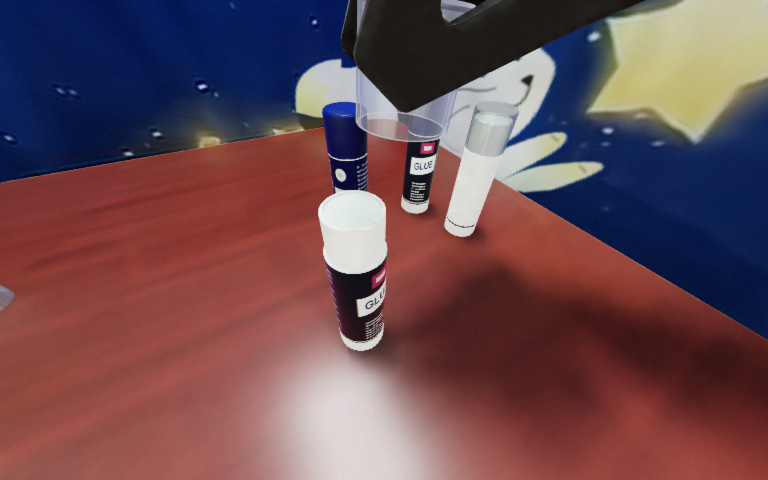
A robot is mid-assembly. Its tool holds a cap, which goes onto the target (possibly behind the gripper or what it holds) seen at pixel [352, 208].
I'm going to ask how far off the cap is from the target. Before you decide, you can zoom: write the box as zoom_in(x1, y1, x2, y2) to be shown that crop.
zoom_in(260, 80, 510, 330)
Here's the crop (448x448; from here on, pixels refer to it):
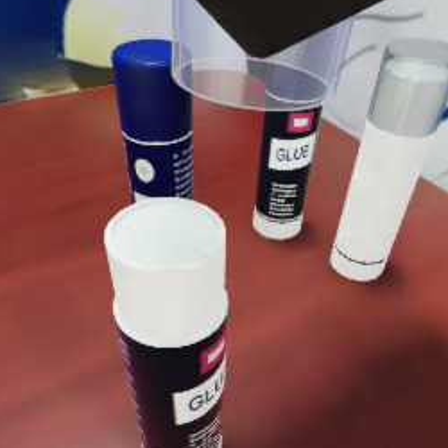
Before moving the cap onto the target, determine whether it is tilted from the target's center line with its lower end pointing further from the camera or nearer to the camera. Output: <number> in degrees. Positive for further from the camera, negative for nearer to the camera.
-3
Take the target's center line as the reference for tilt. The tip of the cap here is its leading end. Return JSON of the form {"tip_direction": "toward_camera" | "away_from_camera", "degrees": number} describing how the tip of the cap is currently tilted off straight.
{"tip_direction": "toward_camera", "degrees": 3}
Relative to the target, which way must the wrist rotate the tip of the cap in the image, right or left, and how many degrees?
Right, 4 degrees
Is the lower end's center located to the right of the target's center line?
yes
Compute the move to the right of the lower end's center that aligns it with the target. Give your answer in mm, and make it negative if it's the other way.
-15
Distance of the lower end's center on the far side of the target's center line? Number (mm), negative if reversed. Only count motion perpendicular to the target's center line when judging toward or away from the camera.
4
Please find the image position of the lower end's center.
[253, 80]
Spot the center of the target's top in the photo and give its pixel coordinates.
[165, 230]
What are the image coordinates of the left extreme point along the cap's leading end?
[171, 73]
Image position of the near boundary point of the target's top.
[161, 271]
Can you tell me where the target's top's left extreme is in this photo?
[104, 229]
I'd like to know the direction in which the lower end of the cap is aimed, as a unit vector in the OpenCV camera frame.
[-0.09, 0.74, 0.66]
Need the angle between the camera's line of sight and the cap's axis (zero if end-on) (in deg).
74
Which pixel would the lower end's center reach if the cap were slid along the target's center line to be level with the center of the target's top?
[243, 216]
